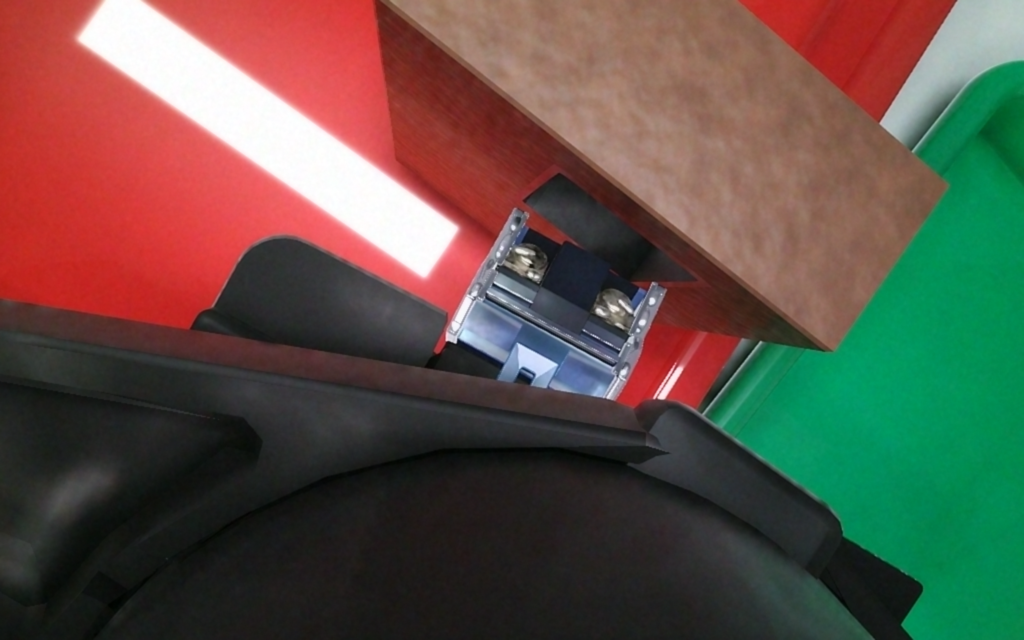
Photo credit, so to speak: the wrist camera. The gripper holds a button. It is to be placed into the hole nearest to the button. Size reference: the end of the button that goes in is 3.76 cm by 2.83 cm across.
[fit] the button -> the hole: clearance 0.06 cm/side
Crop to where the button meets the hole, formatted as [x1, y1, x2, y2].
[420, 30, 850, 460]
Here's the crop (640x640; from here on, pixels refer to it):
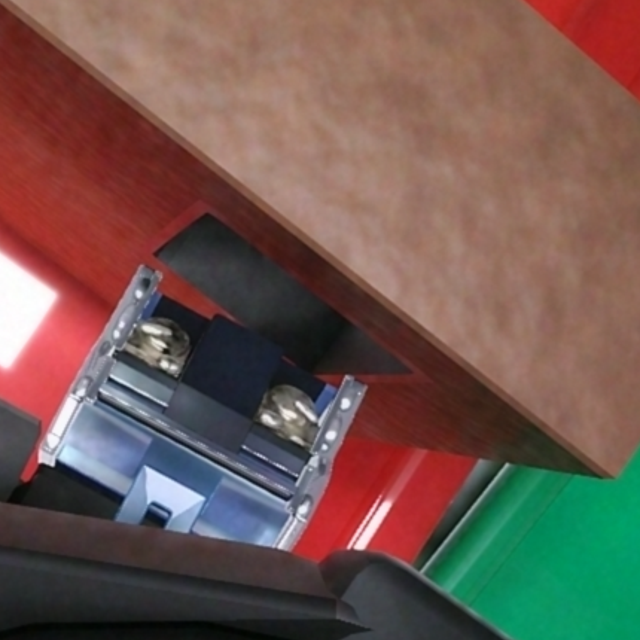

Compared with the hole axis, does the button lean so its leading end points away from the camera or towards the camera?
away

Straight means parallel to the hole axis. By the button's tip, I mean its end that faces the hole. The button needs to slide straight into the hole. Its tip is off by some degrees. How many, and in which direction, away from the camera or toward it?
9 degrees, away from the camera.

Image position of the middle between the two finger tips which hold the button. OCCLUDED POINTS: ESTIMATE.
(59, 637)

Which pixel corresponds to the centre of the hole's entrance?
(266, 306)

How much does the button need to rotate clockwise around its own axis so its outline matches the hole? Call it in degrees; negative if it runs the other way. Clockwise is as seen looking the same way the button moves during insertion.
+9

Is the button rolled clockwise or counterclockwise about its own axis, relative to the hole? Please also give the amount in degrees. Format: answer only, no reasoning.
counterclockwise, 9°

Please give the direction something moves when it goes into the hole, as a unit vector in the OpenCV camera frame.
[0.58, -0.81, 0.04]

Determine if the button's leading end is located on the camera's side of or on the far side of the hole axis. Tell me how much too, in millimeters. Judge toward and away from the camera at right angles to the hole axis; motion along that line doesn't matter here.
camera's side, 4.1 mm

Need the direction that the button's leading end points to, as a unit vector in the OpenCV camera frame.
[0.46, -0.86, 0.20]

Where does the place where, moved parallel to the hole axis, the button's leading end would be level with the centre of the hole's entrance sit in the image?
(270, 299)

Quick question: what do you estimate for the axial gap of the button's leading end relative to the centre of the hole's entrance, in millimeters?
8.6 mm

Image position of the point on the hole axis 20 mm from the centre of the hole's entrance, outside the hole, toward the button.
(175, 433)

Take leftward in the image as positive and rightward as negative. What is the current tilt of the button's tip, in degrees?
8°

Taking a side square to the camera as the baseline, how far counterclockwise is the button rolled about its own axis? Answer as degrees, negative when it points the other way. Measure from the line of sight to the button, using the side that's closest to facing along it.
-3

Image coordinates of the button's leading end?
(229, 356)
